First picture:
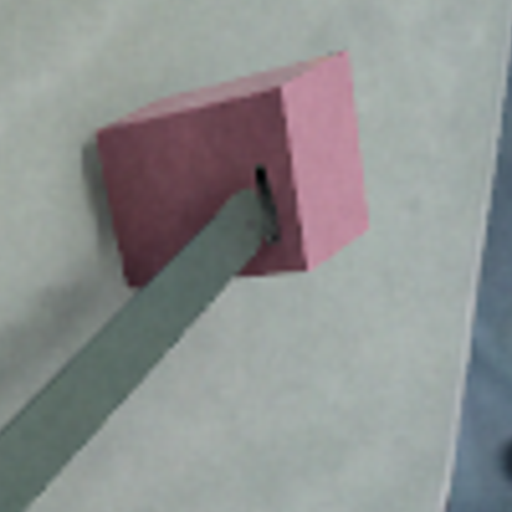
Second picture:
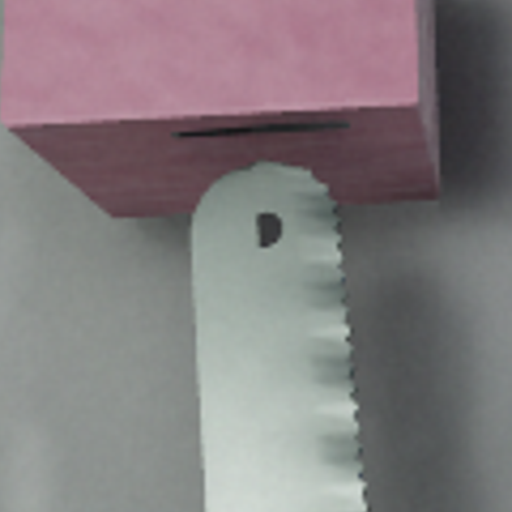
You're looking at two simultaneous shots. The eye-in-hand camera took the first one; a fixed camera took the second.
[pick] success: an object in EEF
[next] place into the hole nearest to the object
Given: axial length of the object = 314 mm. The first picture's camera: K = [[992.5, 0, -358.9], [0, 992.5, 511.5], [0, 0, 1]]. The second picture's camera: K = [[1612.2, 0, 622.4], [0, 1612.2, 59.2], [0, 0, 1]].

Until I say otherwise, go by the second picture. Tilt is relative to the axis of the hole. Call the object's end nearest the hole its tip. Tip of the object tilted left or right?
Left
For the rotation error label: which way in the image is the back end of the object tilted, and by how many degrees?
Right, 3.8°
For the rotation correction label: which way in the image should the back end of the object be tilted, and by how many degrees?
Left, 3.8°
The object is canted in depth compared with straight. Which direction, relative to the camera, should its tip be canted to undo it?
Toward the camera
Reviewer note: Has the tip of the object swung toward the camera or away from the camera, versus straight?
The tip has swung 7.8° away from the camera.
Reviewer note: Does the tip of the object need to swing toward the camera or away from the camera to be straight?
The tip needs to swing 7.8° toward the camera.
